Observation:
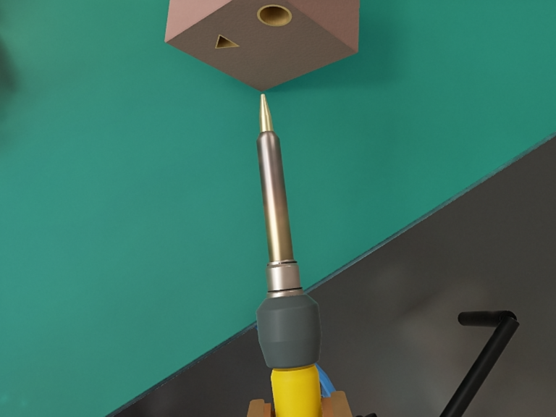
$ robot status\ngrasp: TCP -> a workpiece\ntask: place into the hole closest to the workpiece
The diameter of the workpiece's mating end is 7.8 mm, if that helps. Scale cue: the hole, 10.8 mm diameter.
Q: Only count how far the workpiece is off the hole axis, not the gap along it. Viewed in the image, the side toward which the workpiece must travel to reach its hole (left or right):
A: Right
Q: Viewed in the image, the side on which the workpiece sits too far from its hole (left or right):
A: Left
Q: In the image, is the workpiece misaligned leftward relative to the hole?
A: Yes
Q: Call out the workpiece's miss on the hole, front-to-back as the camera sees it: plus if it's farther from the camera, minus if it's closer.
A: -7.2 mm
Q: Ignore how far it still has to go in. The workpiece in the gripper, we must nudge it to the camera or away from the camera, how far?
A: Away from the camera, 7.2 mm.
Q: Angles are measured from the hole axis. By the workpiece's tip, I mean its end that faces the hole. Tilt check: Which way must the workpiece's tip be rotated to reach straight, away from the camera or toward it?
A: The tip must be rotated 3° away from the camera.
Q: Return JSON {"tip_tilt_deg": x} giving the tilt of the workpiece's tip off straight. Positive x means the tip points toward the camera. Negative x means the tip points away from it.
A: {"tip_tilt_deg": 3}
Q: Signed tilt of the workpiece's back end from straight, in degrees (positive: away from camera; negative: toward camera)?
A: +3°
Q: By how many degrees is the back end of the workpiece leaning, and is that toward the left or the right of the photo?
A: 10°, toward the right.
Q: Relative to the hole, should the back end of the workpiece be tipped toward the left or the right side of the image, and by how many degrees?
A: Toward the left side, 10 degrees
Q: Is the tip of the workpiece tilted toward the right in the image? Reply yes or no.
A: no
